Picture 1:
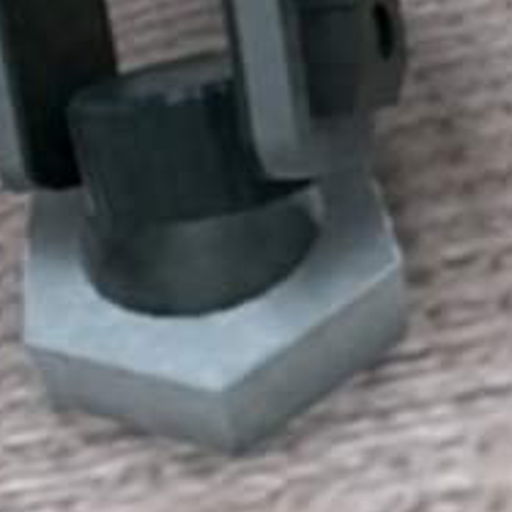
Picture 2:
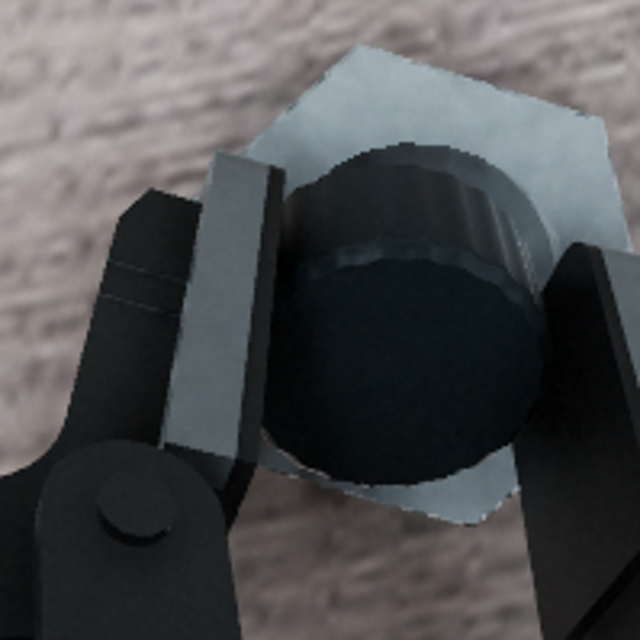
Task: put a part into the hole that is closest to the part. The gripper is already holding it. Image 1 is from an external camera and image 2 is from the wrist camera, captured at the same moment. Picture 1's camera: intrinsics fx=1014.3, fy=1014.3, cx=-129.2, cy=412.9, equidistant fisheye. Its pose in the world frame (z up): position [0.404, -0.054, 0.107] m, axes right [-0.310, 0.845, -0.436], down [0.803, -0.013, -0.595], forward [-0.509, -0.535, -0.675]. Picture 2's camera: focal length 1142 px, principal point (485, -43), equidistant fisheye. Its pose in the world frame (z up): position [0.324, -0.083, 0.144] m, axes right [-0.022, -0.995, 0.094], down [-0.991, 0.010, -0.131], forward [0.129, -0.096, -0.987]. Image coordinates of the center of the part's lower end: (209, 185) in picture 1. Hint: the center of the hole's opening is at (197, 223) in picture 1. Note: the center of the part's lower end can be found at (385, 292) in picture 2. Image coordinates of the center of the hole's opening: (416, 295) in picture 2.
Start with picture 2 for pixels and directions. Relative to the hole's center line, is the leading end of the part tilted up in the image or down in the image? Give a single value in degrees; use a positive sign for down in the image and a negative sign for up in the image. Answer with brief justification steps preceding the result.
Leading end at (385, 292)
10 mm back along its center line: (391, 349)
If it were straight, that would be at (385, 309)
The difference has a component of 41.9 px down in the image
At about 9.9 px/mm, that's 41.9 / 9.9 = 4.2 mm
Its tail end leans asin(4.2 / 10) = 25° that way, so its leading end points up in the image
Answer: -25

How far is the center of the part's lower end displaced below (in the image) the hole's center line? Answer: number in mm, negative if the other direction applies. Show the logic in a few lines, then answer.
Leading end at (385, 292), hole at (416, 295)
Gap along the axis ≈ 8.0 mm
Pushed straight in, it lands at (384, 281)
Its miss has a component of 13.5 px up in the image
Scale that way ≈ 8.66 px/mm
Offset = 13.5 / 8.66 = 1.6 mm
Answer: -1.6

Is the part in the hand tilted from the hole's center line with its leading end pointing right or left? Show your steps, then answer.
Leading end at (385, 292)
10 mm back along its center line: (391, 349)
If it were straight, that would be at (385, 309)
The difference has a component of 5.9 px right
At about 10.19 px/mm, that's 5.9 / 10.19 = 0.6 mm
Its tail end leans asin(0.6 / 10) = 3° that way, so its leading end points left
Answer: left

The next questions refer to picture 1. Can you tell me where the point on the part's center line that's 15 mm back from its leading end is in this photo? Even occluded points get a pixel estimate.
(182, 72)

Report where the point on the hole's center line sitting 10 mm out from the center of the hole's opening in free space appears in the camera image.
(180, 167)

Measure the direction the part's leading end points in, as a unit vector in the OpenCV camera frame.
[0.30, 0.88, 0.37]

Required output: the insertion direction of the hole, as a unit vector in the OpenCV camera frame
[0.44, 0.60, 0.67]

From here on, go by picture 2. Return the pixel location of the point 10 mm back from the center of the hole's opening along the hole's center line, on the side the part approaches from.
(420, 310)

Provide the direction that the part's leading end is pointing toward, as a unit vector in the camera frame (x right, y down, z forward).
[-0.14, -0.30, 0.94]

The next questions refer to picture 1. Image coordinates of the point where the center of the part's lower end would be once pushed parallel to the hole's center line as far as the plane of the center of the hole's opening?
(222, 229)
